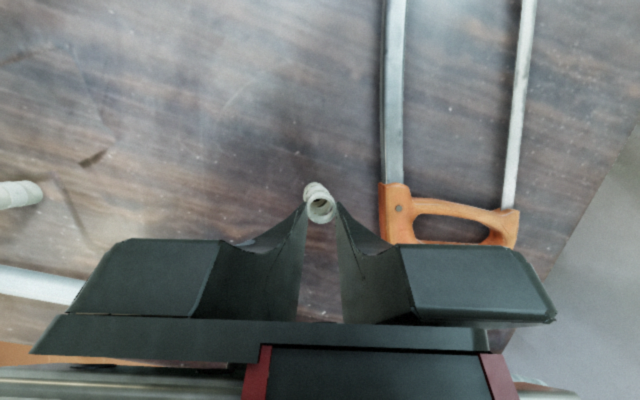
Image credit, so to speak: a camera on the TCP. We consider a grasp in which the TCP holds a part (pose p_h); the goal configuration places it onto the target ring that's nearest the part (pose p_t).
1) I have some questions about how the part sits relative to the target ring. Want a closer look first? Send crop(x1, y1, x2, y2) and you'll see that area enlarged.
crop(260, 150, 360, 250)
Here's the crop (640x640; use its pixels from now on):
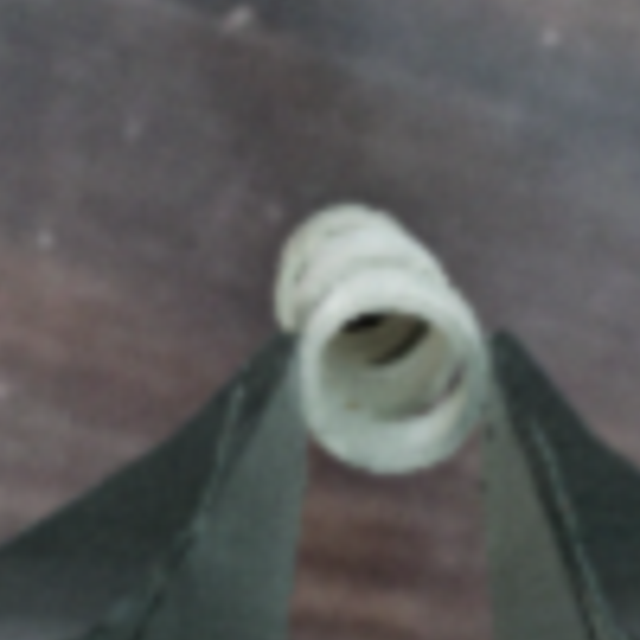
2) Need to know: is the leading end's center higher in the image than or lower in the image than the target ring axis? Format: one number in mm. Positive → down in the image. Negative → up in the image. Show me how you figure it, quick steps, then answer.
Leading end at (392, 354), target ring at (375, 340)
Gap along the axis ≈ 5.0 mm
Pushed straight on, it lands at (390, 343)
Its miss has a component of 2.9 px down in the image
Scale that way ≈ 8.01 px/mm
Offset = 2.9 / 8.01 = 0.4 mm
So: 0.4
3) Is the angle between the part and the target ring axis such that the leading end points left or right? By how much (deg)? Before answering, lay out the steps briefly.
Leading end at (392, 354)
10 mm back along its center line: (390, 383)
If it were straight, that would be at (398, 377)
The difference has a component of 8.3 px left
At about 9.08 px/mm, that's 8.3 / 9.08 = 0.9 mm
Its back end leans asin(0.9 / 10) = 5° that way, so its leading end points right
So: Right, 5 degrees
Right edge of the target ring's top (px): (463, 339)
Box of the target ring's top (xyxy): [289, 255, 462, 422]
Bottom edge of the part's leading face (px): (392, 437)
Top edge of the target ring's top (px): (375, 253)
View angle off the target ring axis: 15 degrees
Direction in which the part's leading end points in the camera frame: [0.04, -0.30, 0.95]
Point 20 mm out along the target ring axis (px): (385, 387)
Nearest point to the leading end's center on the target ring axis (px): (378, 351)
